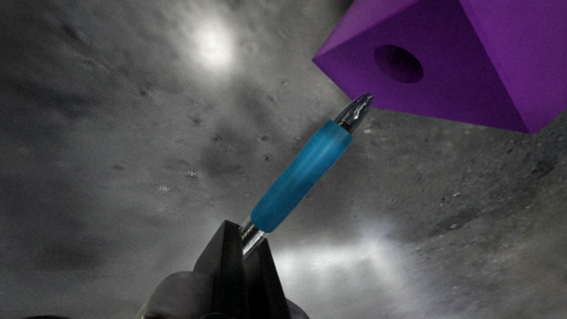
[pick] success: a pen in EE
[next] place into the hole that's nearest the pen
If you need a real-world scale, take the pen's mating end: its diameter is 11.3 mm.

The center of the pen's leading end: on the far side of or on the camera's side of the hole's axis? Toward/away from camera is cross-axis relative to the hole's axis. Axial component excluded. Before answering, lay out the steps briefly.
Leading end at (369,95), hole at (396,65)
Gap along the axis ≈ 7.5 mm
Pushed straight in, it lands at (389,72)
Its miss has a component of 9.8 px away from the camera
Scale that way ≈ 2.07 px/mm
Offset = 9.8 / 2.07 = 4.7 mm
=> far side

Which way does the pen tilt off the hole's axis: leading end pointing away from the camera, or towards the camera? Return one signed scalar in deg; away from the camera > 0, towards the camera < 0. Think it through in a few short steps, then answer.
Leading end at (369,95)
50 mm back along its center line: (269,213)
If it were straight, that would be at (268,212)
The difference has a component of 0.4 px towards the camera
At about 1.45 px/mm, that's 0.4 / 1.45 = 0.3 mm
Its rear end leans asin(0.3 / 50) = 0° that way
=> 0

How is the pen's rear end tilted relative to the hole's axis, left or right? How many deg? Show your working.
Leading end at (369,95)
50 mm back along its center line: (269,213)
If it were straight, that would be at (268,212)
The difference has a component of 1.3 px right
At about 2.8 px/mm, that's 1.3 / 2.8 = 0.5 mm
Its rear end leans asin(0.5 / 50) = 1° that way, so its leading end points left
=> right, 1°

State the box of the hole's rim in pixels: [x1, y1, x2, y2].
[373, 44, 423, 83]

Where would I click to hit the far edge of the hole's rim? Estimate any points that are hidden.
(387,75)

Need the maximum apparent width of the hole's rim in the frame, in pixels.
55 px

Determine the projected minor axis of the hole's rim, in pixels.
32 px

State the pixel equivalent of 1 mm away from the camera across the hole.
2.3
